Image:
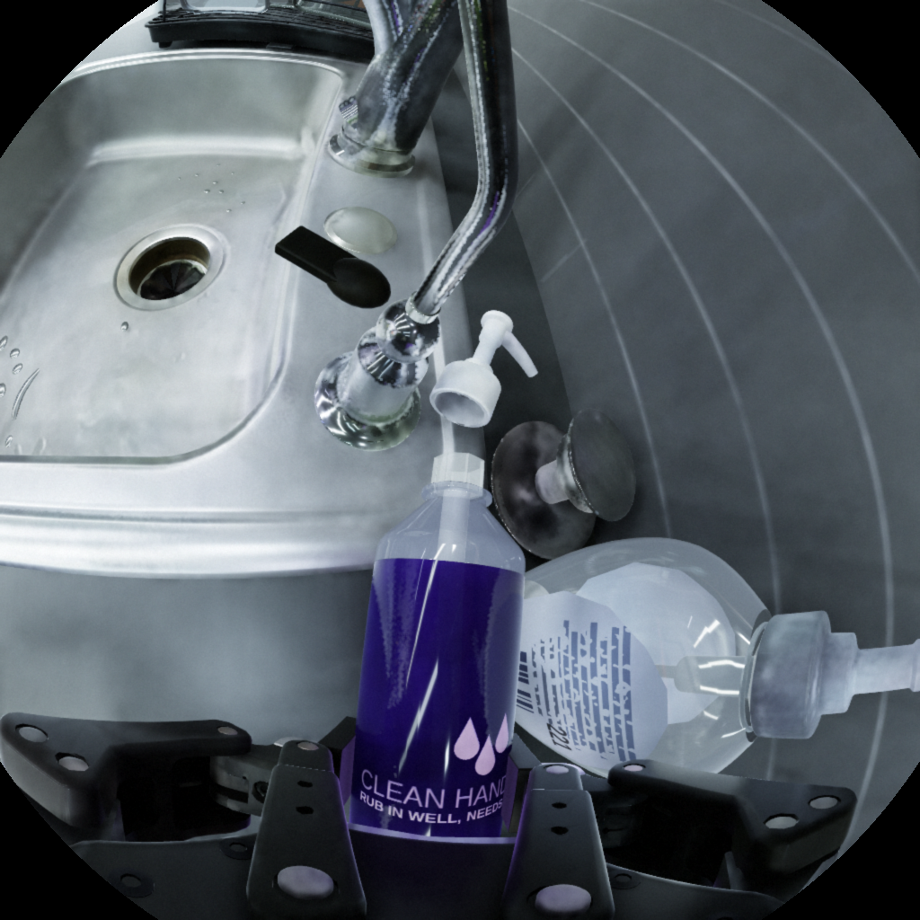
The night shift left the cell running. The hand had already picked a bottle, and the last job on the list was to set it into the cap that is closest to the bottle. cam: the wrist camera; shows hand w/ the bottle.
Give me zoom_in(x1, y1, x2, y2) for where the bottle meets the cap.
zoom_in(320, 340, 650, 670)
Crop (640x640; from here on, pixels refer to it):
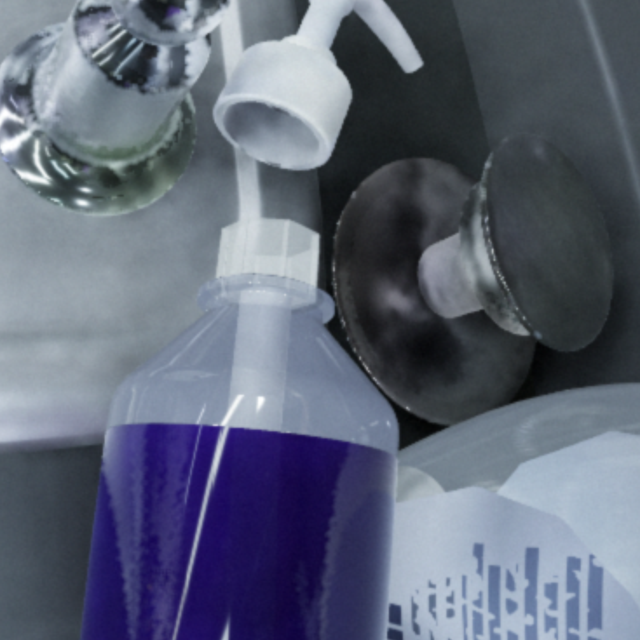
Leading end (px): (271, 239)
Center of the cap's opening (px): (270, 134)
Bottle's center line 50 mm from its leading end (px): (243, 522)
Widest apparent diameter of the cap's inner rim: 104 px
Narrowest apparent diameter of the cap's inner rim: 53 px
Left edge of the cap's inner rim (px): (222, 114)
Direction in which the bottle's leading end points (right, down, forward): [0.09, -0.90, 0.43]
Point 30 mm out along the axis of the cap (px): (209, 270)
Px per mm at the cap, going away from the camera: 2.7
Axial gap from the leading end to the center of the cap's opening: 1.99 cm
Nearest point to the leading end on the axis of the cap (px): (231, 221)
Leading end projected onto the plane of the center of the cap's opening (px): (308, 152)

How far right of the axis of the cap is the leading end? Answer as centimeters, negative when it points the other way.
0.79

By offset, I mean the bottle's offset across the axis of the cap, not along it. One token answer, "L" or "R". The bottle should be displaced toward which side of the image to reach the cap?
L

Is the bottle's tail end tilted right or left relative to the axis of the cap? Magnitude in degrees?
Right, 15°
